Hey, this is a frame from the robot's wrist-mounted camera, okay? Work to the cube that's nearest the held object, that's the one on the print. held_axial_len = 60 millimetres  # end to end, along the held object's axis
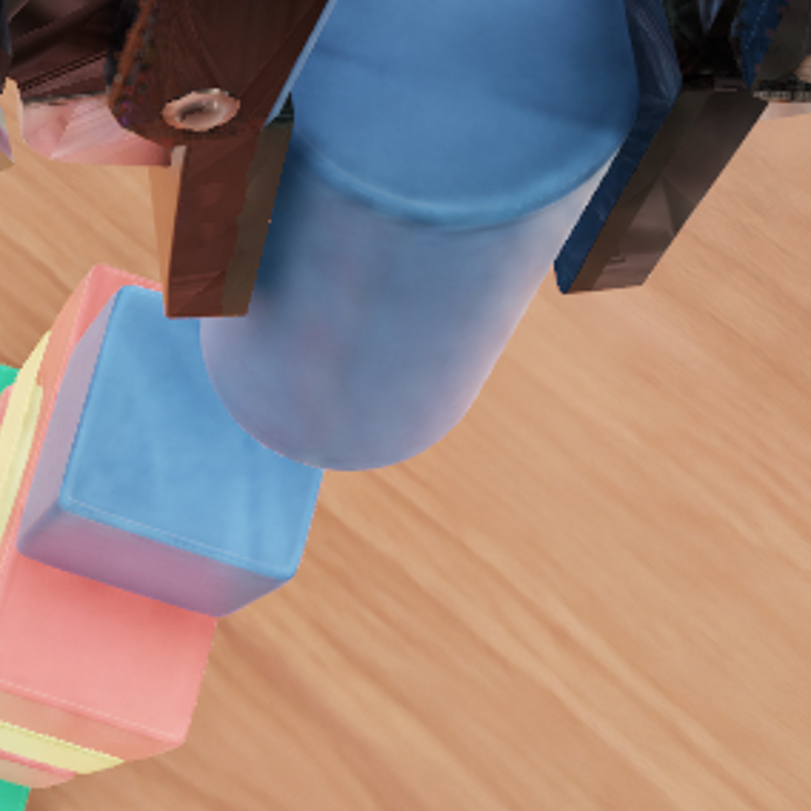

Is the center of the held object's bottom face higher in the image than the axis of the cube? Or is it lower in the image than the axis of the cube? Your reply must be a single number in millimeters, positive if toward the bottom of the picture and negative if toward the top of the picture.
-3.3

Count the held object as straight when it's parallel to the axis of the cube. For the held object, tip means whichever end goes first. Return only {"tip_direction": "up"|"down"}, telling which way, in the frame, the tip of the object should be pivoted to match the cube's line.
{"tip_direction": "up"}

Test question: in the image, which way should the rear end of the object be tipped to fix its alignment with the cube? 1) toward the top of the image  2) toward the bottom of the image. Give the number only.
2

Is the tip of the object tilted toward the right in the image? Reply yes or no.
yes

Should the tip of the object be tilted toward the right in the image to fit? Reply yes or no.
no
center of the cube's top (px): (210, 427)
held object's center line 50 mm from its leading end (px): (427, 108)
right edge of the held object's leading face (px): (488, 332)
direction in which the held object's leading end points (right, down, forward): [0.03, 0.33, 0.94]
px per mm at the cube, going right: 8.3
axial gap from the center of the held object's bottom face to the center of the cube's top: 27.2 mm
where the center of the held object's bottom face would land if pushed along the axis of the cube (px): (263, 403)
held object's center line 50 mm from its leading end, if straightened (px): (561, 154)
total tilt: 13 degrees
